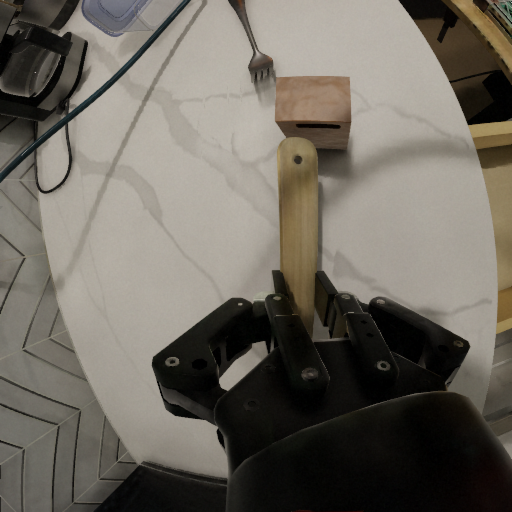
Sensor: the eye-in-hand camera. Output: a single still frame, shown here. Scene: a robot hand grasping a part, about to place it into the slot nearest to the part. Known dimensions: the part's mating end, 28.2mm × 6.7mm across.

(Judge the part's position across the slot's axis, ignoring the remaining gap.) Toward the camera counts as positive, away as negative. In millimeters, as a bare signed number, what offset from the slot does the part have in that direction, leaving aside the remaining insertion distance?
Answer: -10
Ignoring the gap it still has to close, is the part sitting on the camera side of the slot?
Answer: No
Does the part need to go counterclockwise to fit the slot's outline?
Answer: Yes
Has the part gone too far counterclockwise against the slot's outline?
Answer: No
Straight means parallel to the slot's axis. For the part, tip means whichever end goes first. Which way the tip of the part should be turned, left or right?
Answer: It should be turned to the right.
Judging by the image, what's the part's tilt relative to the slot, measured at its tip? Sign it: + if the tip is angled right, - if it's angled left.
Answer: -4°
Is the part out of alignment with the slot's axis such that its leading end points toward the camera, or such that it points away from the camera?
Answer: away
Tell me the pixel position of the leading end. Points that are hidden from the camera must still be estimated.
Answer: x=296, y=137
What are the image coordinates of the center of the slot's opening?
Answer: x=318, y=125
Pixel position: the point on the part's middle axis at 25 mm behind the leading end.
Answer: x=297, y=171
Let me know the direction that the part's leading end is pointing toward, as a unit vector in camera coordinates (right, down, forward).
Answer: [0.01, -1.00, -0.05]
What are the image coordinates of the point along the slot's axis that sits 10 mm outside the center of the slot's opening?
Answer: x=317, y=139
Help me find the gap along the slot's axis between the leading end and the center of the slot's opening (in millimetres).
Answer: 6
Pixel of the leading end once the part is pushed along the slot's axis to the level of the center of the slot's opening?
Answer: x=296, y=129
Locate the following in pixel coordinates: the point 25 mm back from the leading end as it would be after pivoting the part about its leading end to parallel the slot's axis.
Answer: x=295, y=171
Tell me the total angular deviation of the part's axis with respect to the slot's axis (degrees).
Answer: 7
